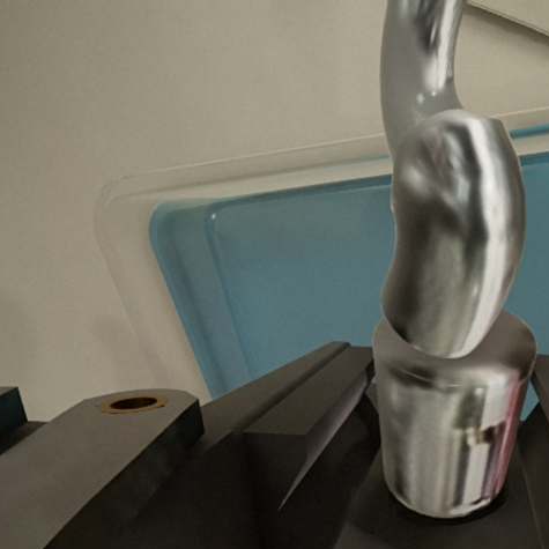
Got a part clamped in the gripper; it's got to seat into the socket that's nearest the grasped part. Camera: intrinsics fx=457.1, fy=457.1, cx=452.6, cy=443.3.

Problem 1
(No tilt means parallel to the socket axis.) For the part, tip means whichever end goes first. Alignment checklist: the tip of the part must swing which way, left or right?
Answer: right
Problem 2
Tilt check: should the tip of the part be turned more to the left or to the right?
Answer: right
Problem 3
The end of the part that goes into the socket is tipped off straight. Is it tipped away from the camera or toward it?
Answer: away
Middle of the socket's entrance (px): (447, 488)
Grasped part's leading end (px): (444, 469)
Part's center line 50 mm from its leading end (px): (460, 287)
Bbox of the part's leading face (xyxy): [383, 427, 503, 519]
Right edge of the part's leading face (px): (504, 468)
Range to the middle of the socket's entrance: 12.1 cm
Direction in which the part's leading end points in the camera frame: [-0.07, 0.69, 0.72]
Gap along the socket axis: 5.8 mm
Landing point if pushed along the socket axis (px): (446, 488)
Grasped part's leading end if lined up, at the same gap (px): (445, 469)
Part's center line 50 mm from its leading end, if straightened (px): (427, 262)
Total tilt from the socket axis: 21 degrees
